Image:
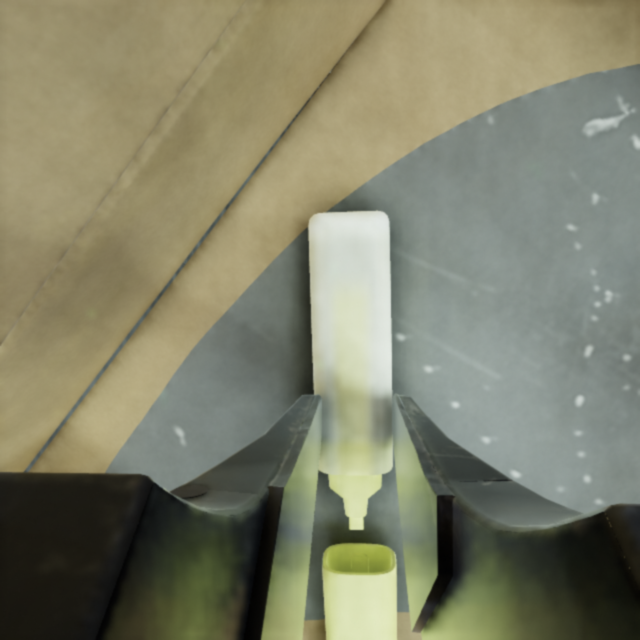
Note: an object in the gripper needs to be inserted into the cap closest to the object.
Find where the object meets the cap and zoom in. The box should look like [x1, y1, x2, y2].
[290, 410, 450, 570]
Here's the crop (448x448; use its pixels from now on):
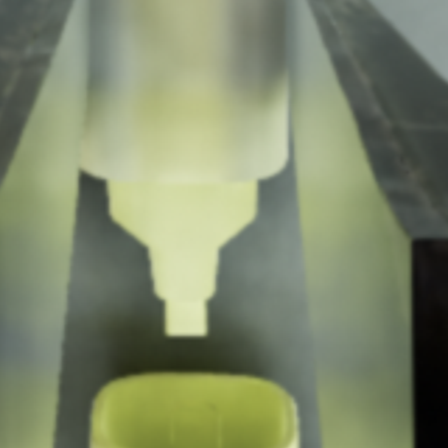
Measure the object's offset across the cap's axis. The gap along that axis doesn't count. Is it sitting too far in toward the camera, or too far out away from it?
Too far out away from it
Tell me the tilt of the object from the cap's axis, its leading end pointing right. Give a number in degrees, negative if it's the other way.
-1
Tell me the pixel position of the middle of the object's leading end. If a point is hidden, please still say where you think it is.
(185, 333)
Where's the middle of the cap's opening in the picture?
(193, 415)
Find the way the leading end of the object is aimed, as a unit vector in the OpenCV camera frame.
[0.04, 0.98, 0.20]
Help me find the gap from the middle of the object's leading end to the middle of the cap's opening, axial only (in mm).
9.4 mm
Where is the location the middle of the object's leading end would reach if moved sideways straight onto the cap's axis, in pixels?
(190, 341)
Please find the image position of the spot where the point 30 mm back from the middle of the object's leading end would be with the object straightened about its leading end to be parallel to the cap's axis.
(177, 88)
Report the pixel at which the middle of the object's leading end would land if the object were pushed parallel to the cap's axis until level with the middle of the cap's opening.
(188, 406)
